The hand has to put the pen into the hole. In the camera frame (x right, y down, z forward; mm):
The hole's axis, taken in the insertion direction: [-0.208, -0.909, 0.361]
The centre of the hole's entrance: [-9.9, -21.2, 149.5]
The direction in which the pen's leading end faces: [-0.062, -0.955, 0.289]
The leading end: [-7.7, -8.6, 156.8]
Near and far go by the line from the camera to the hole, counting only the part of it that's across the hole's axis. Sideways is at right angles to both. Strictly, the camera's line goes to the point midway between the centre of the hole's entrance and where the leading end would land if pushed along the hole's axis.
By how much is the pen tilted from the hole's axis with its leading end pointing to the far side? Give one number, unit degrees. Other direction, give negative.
-5

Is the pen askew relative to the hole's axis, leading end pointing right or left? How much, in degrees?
Right, 9 degrees

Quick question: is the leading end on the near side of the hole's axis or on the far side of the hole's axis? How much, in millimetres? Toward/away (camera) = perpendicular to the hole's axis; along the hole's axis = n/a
Far side, 11.5 mm
